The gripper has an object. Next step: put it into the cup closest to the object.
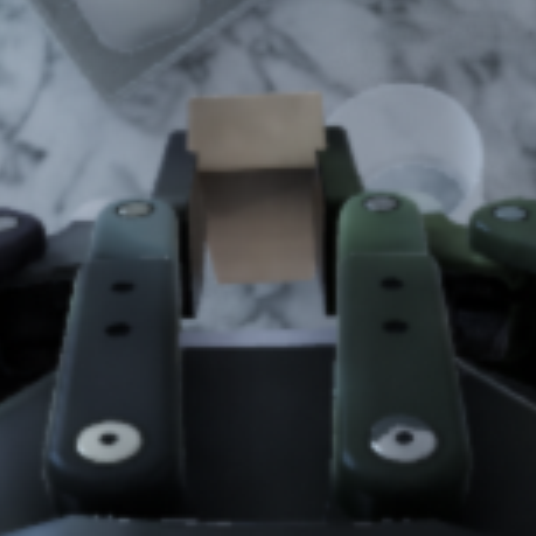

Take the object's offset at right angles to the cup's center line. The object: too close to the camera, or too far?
Too close
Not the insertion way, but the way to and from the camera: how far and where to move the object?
15.2 mm farther from the camera
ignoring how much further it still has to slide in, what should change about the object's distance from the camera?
make it farther
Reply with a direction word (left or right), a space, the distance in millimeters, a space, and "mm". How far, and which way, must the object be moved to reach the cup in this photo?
right 42.8 mm
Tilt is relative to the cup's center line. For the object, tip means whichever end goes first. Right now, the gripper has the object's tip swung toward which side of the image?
Left
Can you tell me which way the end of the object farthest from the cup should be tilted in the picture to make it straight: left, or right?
Left
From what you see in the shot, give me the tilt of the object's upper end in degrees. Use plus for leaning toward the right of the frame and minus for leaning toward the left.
10°
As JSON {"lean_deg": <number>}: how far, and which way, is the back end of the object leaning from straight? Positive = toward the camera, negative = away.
{"lean_deg": 7}
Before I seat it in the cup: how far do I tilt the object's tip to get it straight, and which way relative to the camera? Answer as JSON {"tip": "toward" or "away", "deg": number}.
{"tip": "toward", "deg": 7}
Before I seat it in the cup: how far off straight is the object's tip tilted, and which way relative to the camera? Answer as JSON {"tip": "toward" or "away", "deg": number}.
{"tip": "away", "deg": 7}
